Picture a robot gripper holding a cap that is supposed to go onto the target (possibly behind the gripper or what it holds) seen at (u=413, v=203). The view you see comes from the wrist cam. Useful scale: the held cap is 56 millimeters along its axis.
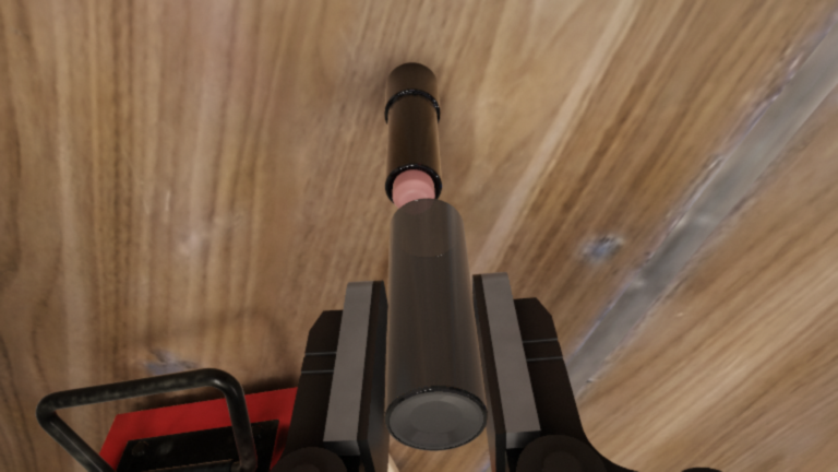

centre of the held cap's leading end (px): [426, 229]
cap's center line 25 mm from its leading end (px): [429, 298]
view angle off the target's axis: 38°
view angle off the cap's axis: 37°
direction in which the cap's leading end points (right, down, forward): [-0.02, -0.60, 0.80]
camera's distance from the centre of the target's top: 15.9 cm
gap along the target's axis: 13.5 mm
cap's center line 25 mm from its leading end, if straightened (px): [429, 303]
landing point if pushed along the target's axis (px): [425, 196]
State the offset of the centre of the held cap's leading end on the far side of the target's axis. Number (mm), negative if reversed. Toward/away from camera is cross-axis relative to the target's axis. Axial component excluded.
-2.2
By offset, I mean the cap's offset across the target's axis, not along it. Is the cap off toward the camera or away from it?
toward
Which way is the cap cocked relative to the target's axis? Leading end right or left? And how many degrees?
0°
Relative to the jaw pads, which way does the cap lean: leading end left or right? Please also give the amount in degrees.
1° left
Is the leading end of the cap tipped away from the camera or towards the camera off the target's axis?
away
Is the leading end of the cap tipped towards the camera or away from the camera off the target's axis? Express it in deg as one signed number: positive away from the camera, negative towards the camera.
4
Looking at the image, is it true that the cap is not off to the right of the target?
No
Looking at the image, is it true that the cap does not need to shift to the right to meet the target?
Yes
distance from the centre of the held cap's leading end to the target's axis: 3.8 mm
